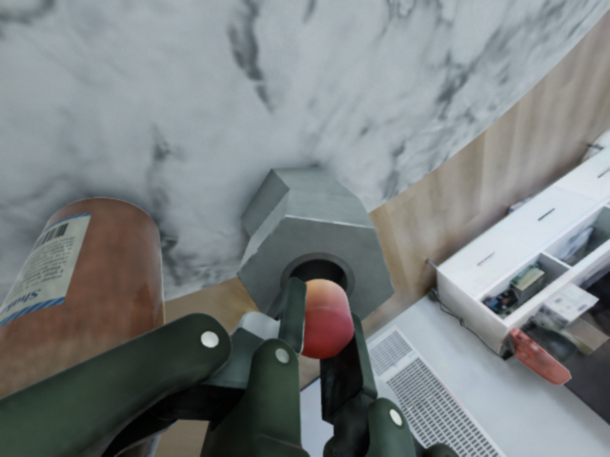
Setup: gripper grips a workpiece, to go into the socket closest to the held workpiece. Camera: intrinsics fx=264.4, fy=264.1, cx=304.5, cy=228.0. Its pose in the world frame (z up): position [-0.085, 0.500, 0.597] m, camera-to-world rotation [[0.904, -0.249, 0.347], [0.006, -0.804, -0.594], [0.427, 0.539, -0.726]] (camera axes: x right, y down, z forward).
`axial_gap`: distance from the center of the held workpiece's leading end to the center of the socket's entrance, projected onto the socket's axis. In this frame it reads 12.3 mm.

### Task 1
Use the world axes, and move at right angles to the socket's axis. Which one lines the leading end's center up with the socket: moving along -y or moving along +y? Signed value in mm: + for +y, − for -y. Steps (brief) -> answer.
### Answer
Move right ≈ 0.0 mm, along [0.91, 0.08, 0.42]
Move farther from the camera ≈ -0.7 mm, along [-0.01, -0.98, 0.20]
y: 0.0 × 0.08 + -0.7 × -0.98 = 0.7 mm
=> 0.7

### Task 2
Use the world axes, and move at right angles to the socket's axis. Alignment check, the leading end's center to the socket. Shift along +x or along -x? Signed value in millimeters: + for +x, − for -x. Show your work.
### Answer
Move right ≈ 0.0 mm, along [0.91, 0.08, 0.42]
Move farther from the camera ≈ -0.7 mm, along [-0.01, -0.98, 0.20]
x: 0.0 × 0.91 + -0.7 × -0.01 = 0.0 mm
=> 0.0

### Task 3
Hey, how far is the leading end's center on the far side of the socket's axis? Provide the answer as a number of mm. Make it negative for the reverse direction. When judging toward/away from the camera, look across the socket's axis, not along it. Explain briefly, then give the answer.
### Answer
Leading end at (318, 303), socket at (317, 284)
Gap along the axis ≈ 12.3 mm
Pushed straight in, it lands at (317, 285)
Its miss has a component of 1.2 px farther from the camera
Scale that way ≈ 1.68 px/mm
Offset = 1.2 / 1.68 = 0.7 mm
=> 0.7

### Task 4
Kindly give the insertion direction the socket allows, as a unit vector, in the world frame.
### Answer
[0.42, -0.18, -0.89]

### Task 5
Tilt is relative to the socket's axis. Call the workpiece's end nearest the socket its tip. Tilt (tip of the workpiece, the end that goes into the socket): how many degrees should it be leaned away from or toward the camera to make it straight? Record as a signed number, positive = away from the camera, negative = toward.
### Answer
-5°

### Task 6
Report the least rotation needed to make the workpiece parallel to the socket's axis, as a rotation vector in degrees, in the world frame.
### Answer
[5, 0, 2]

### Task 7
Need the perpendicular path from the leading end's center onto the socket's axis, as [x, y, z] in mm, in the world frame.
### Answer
[0.0, 0.7, -0.1]
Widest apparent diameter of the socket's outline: 60 px
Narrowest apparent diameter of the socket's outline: 48 px
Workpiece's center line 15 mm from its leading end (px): (320, 327)
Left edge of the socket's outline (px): (287, 286)
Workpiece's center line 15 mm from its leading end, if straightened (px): (320, 330)
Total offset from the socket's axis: 0.7 mm
